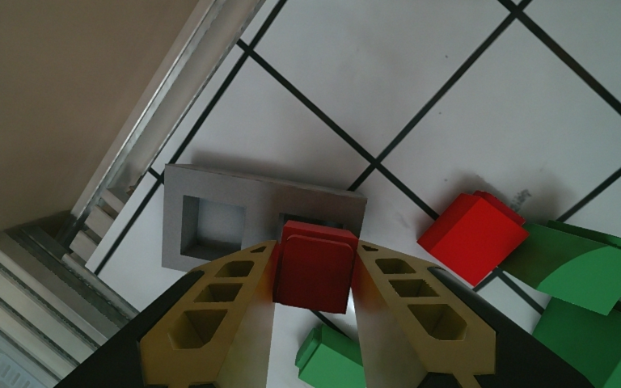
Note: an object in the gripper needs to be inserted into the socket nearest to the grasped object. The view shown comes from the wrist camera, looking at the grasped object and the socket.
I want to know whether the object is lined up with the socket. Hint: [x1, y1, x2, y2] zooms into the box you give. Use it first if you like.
[220, 160, 400, 340]
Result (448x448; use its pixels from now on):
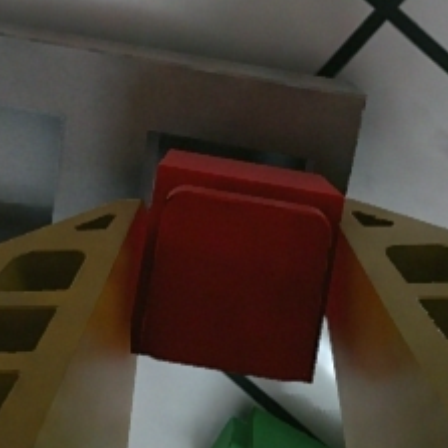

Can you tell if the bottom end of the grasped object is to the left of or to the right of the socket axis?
Right

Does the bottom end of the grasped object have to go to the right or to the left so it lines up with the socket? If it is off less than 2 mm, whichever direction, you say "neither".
Left

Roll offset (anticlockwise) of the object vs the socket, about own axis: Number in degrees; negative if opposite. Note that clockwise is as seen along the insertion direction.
0

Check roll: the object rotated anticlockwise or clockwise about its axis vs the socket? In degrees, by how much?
0°

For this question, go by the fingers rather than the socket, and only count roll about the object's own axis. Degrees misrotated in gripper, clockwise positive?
+10°

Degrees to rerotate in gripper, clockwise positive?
-10°

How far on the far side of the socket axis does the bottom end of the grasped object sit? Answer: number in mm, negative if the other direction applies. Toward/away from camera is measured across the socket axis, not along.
-2

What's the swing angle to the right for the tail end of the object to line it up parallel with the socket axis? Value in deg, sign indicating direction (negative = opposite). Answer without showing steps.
-4

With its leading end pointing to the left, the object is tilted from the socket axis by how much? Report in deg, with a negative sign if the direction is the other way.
4

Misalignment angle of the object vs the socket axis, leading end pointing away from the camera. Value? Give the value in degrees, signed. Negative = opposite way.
10

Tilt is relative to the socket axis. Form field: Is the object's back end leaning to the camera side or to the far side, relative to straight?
The back end leans 10° to the camera side.
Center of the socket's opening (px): (217,223)
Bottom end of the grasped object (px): (232,237)
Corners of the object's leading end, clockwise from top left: (169,148), (321,175), (295,326), (143,300)
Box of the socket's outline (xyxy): [126, 129, 315, 315]
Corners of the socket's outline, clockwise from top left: (147,129), (315,160), (284,315), (126,282)
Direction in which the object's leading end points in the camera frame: [-0.01, 0.00, 1.00]
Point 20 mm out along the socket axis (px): (204,271)

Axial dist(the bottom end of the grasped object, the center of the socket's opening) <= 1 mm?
No
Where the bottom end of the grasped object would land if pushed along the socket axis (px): (235,221)
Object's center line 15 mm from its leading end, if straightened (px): (225,277)
